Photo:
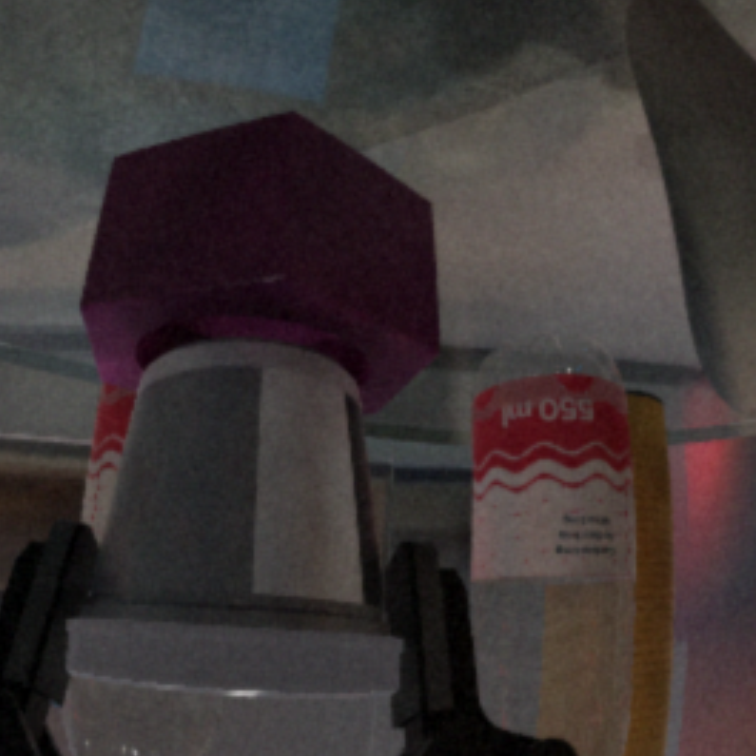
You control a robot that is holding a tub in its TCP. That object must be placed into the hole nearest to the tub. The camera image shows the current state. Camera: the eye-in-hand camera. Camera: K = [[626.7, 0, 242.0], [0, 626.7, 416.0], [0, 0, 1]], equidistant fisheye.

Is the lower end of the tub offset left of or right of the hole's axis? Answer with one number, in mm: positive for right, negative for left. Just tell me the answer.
0.0

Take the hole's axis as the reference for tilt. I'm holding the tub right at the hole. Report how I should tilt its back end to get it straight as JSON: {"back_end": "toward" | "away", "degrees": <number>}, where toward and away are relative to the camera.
{"back_end": "away", "degrees": 6}

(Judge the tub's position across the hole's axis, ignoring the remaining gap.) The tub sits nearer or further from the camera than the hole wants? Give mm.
Nearer, 11.6 mm.
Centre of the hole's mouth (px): (251,369)
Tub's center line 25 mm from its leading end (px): (243,489)
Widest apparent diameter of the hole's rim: 236 px
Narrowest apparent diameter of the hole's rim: 88 px
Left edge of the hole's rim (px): (135,359)
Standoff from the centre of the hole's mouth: 9.7 mm
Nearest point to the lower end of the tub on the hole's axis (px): (248,404)
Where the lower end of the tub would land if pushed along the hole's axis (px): (253,351)
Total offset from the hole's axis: 11.6 mm
